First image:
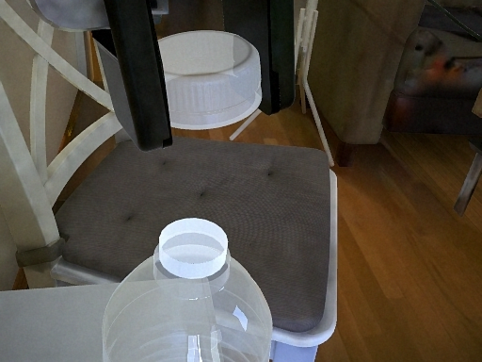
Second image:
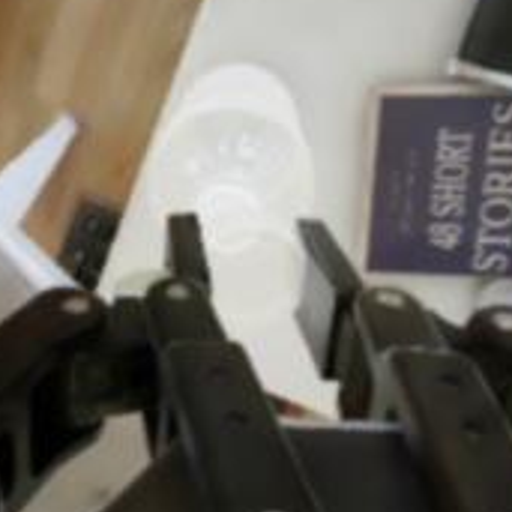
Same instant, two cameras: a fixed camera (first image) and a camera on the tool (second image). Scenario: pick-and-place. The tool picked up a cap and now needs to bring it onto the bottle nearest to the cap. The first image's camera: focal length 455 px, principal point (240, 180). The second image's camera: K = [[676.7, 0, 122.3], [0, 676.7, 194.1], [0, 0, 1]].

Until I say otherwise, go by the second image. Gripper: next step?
Swing the cap's back end 10 degrees left, pivoting on its leading end. Shift the cap 4.8 mm left and 9.2 mm farther from the camera. Then guide it straight on.
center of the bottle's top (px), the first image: (193, 239)
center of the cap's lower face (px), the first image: (202, 97)
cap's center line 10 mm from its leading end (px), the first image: (199, 57)
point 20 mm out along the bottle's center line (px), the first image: (197, 187)
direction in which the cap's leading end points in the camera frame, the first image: [0.03, 0.77, 0.64]
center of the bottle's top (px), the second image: (227, 222)
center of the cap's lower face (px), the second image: (242, 261)
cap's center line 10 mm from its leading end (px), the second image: (249, 278)
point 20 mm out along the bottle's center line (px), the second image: (225, 245)
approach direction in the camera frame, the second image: [0.17, -0.30, 0.94]
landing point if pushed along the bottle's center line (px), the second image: (243, 196)
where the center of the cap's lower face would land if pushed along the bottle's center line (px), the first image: (192, 262)
